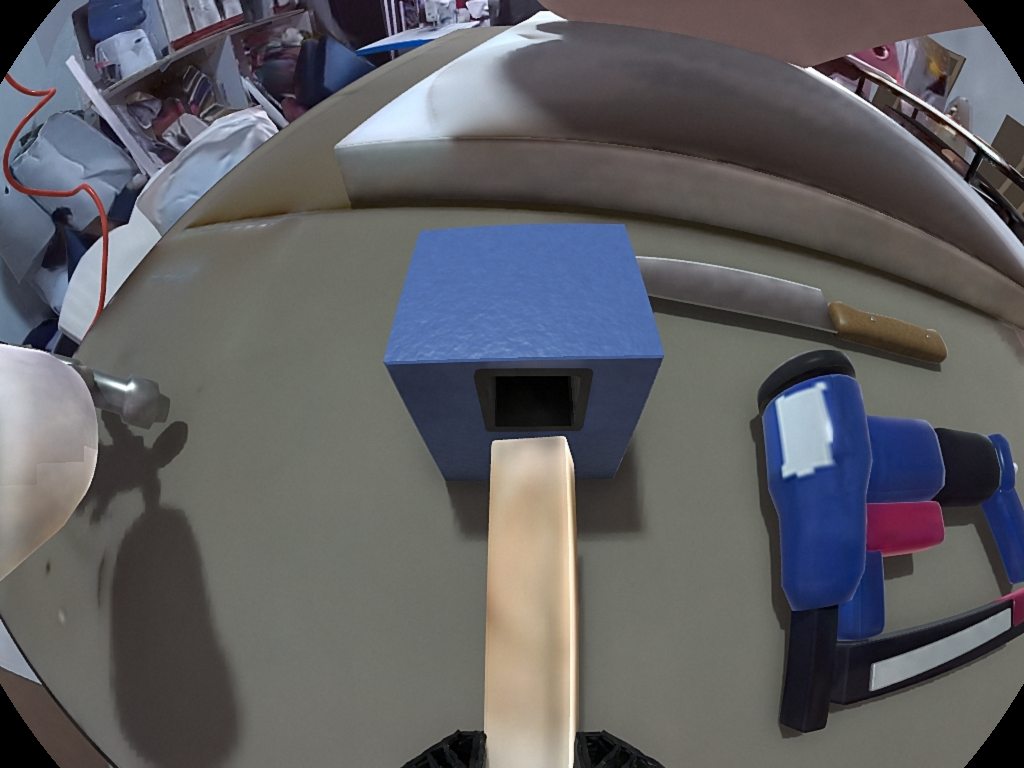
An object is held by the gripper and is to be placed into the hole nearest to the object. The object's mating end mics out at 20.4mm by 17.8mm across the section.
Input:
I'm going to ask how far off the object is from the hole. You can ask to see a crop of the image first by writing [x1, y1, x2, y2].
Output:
[380, 260, 840, 720]
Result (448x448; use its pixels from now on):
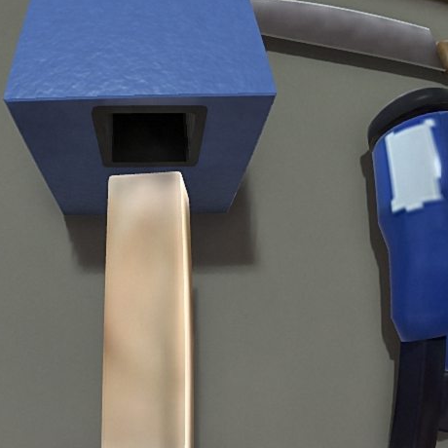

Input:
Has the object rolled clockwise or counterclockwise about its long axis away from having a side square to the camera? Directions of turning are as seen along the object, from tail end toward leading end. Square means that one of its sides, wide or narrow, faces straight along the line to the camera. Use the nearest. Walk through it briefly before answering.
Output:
Across its leading end, its midline runs from x=117, y=187 to x=185, y=182
Square to the camera, that would run from x=116, y=185 to x=185, y=185
So it's rolled about 10° counterclockwise
Final answer: Counterclockwise

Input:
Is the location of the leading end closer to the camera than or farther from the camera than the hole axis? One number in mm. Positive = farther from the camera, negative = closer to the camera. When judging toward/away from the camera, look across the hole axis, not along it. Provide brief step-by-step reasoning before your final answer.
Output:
Leading end at x=151, y=185, hole at x=149, y=139
Gap along the axis ≈ 14.3 mm
Pushed straight in, it lands at x=150, y=138
Its miss has a component of 1.7 px closer to the camera
Scale that way ≈ 1.92 px/mm
Offset = 1.7 / 1.92 = 0.9 mm
Final answer: -0.9

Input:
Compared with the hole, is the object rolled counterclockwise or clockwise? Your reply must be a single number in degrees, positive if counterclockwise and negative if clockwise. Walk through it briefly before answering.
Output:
Across its leading end, its midline runs from x=117, y=187 to x=185, y=182
Matched to the hole, that would run from x=116, y=185 to x=185, y=185
So it's rolled about 10° counterclockwise
Final answer: 10

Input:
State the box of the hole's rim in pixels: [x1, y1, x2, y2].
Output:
[102, 111, 196, 163]

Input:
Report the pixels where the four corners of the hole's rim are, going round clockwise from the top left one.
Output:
x=102, y=113, x=196, y=111, x=188, y=161, x=111, y=163

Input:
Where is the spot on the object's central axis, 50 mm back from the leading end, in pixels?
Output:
x=150, y=386

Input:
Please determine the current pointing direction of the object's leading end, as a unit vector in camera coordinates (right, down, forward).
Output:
[0.02, -0.87, 0.49]
